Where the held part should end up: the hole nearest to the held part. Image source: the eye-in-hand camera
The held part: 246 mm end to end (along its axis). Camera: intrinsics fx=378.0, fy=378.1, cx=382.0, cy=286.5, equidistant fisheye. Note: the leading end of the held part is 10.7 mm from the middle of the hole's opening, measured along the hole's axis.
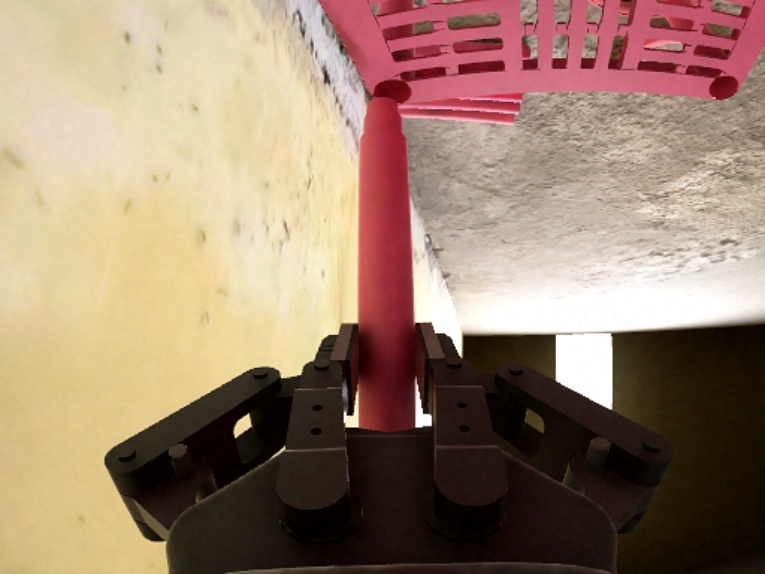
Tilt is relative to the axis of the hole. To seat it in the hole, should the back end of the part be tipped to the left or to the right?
left

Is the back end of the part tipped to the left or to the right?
right

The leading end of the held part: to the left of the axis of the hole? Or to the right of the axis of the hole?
left

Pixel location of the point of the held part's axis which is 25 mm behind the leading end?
(383, 142)

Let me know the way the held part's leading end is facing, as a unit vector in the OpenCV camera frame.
[-0.01, -0.97, 0.26]

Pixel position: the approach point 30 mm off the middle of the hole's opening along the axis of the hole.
(391, 133)

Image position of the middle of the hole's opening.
(392, 92)

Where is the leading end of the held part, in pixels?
(382, 107)

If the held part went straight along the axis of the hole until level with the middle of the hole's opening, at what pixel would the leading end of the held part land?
(383, 93)

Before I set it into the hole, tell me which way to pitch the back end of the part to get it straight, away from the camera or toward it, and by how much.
Away from the camera by 2°

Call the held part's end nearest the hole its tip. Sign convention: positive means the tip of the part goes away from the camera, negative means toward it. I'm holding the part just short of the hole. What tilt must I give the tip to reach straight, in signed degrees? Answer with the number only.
-2

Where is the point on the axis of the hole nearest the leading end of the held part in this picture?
(392, 105)
